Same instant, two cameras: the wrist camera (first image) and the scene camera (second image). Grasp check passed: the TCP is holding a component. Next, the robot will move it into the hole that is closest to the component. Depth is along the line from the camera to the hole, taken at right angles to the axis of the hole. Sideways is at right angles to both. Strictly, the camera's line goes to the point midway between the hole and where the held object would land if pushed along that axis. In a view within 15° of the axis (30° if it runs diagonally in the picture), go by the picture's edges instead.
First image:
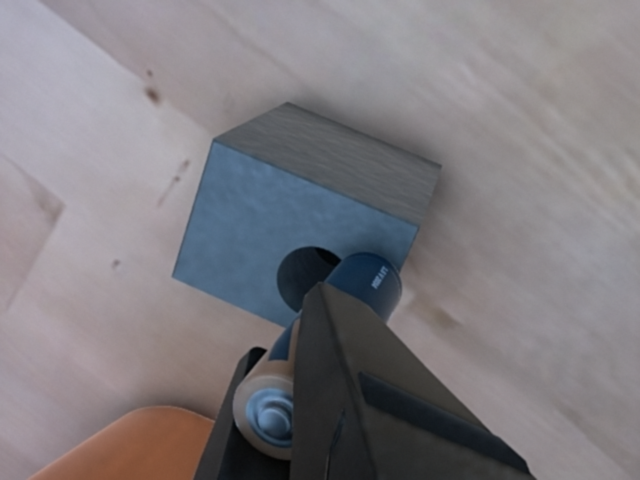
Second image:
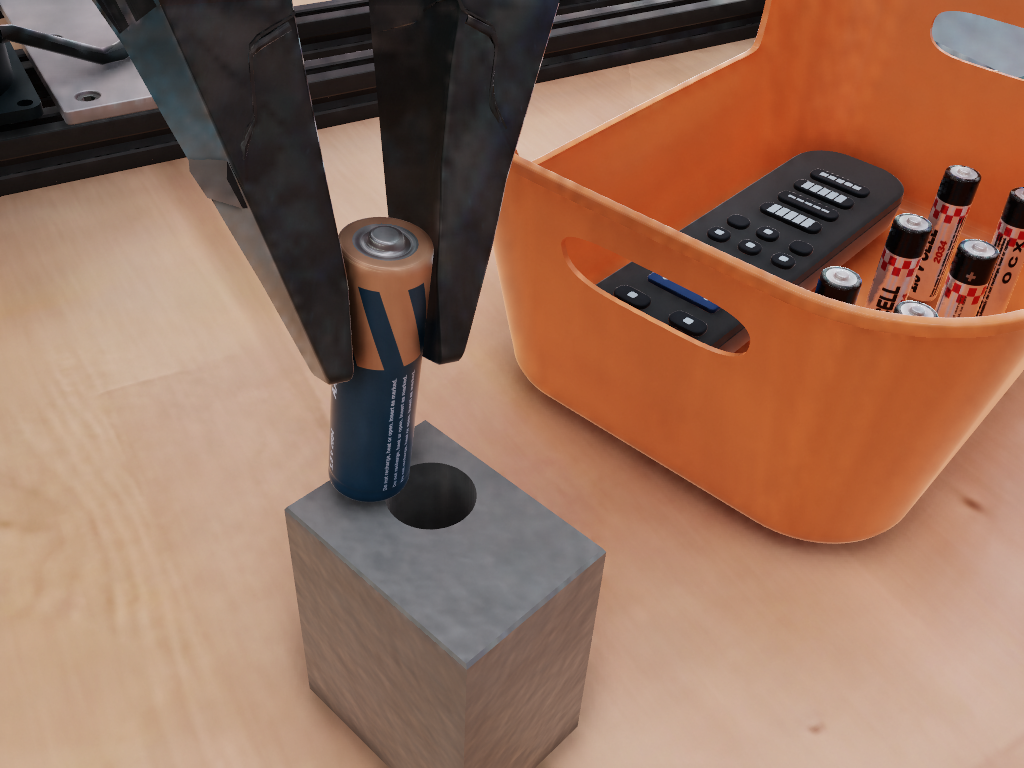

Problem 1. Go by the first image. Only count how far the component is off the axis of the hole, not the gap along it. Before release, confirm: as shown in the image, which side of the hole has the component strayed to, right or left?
Right

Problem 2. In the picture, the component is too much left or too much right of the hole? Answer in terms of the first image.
Too much right

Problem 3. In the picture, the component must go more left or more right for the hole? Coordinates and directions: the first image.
More left

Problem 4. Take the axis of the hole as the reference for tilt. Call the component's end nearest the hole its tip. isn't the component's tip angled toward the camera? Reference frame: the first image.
yes

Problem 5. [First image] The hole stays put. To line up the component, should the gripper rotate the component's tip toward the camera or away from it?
Rotate the tip 4° away from the camera.

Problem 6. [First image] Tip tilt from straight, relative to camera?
4° toward the camera.

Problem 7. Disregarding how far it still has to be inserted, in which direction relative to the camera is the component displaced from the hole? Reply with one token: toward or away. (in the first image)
toward

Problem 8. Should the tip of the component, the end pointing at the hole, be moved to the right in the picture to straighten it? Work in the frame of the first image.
No

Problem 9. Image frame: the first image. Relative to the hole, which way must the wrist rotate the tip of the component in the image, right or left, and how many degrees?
Left, 4 degrees
